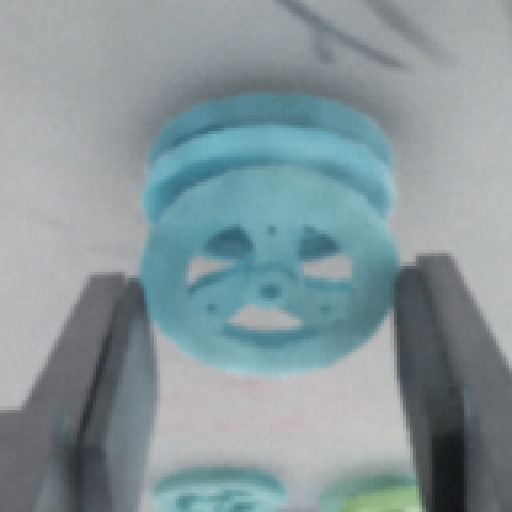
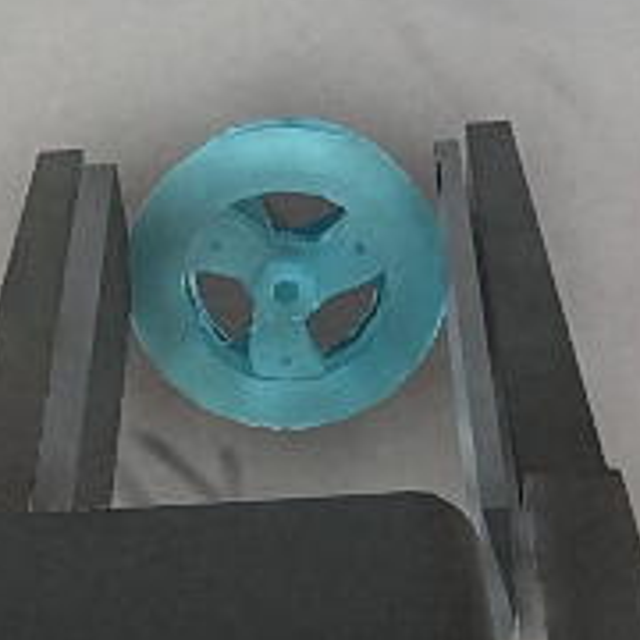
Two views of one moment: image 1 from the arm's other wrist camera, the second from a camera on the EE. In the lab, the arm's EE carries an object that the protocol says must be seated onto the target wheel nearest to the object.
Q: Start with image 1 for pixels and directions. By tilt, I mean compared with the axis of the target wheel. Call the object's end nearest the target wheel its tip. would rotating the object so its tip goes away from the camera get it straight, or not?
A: no
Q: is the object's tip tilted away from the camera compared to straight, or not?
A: yes
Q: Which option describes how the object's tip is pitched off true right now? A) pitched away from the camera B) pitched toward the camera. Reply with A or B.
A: A
